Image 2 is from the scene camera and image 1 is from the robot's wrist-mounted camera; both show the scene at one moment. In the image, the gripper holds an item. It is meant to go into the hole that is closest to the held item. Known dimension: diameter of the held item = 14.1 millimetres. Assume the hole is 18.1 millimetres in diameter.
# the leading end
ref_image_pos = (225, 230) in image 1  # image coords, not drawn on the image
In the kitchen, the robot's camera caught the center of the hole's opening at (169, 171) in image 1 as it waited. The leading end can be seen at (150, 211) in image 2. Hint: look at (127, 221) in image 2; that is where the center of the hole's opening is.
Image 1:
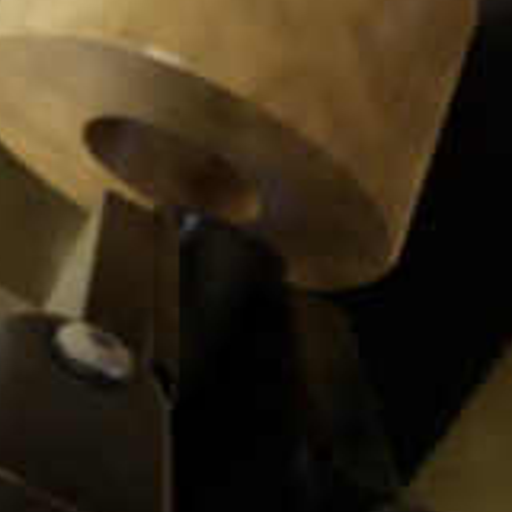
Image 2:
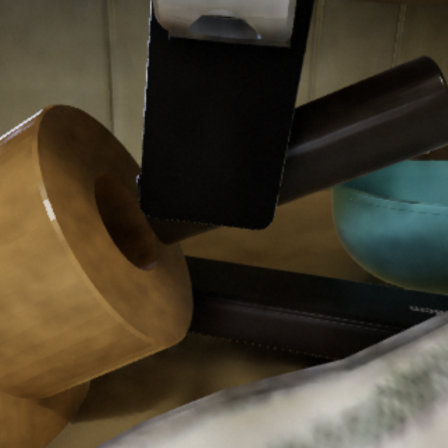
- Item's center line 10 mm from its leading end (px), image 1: (183, 331)
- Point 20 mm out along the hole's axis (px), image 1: (77, 373)
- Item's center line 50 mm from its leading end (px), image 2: (441, 98)
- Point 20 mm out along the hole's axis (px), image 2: (233, 166)
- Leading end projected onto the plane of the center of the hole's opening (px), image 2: (142, 215)
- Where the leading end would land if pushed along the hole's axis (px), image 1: (233, 212)
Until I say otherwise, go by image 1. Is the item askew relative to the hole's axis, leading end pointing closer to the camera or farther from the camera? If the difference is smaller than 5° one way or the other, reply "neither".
Closer
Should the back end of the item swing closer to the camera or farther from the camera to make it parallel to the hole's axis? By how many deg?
Closer, 7°
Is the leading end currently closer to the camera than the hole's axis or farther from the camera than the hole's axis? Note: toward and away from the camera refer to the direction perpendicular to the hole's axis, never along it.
Farther
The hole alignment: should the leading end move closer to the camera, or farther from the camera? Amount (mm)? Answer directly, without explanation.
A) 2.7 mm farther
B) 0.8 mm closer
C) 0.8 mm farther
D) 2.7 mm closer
D
